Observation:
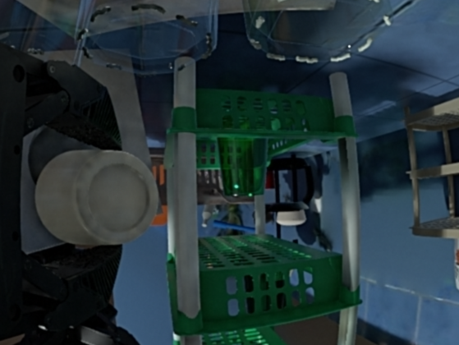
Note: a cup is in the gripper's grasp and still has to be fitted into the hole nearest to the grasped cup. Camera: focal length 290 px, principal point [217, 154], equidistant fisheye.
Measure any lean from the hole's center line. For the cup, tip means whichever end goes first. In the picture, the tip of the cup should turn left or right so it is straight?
right
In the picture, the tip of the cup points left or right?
left
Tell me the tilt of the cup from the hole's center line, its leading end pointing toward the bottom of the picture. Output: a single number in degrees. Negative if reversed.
0
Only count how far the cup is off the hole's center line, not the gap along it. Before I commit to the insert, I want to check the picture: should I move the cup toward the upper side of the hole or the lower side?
Move it toward the upper side in the picture.
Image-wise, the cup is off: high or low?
Low
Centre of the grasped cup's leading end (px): [80, 197]
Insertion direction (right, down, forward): [-0.62, 0.14, 0.78]
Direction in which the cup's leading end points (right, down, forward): [-0.67, 0.13, 0.73]
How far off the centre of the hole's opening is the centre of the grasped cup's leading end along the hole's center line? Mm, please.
Hard to tell when looking along the axis: probably 3 to 29 mm. A look from the side would settle it.
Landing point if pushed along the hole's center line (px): [78, 197]
